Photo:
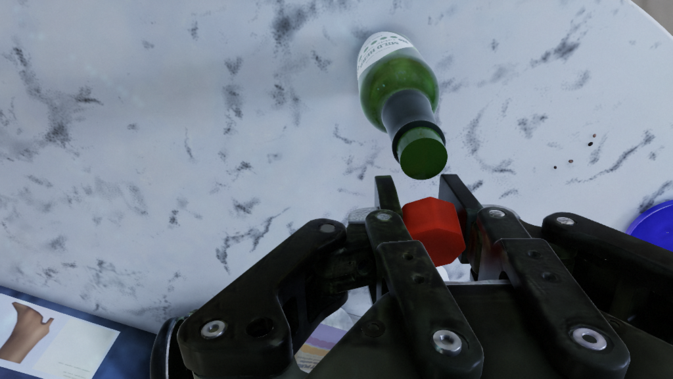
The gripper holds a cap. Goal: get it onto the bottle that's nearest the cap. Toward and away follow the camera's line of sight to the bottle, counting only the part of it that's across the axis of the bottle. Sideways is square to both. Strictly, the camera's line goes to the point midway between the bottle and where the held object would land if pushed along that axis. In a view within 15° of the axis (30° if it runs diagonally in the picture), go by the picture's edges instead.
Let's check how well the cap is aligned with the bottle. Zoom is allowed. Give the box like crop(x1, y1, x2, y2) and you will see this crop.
crop(340, 100, 500, 260)
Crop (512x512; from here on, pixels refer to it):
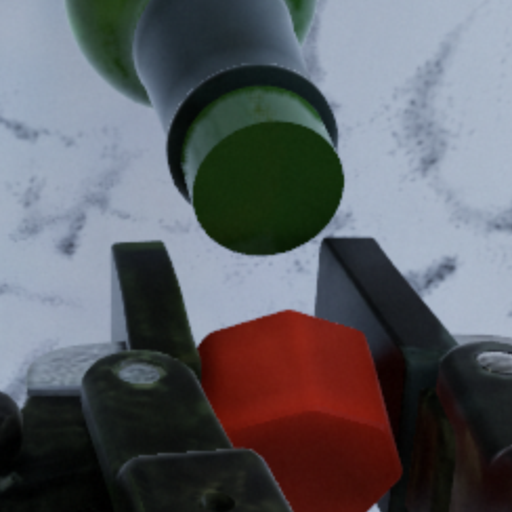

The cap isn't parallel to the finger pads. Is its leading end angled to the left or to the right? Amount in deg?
0°

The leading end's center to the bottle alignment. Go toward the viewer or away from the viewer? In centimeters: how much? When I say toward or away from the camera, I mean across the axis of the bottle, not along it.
1.0 cm toward

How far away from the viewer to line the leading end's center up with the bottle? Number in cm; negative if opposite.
-1.0

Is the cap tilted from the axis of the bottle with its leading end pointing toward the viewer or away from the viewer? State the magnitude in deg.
10° toward

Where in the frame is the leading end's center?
[274, 384]

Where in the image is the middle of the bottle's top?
[268, 190]

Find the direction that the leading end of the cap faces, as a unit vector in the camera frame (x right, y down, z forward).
[0.00, -0.67, 0.74]

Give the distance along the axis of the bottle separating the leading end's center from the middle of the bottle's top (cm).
2.7

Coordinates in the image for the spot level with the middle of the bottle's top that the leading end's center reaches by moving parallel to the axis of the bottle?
[238, 267]
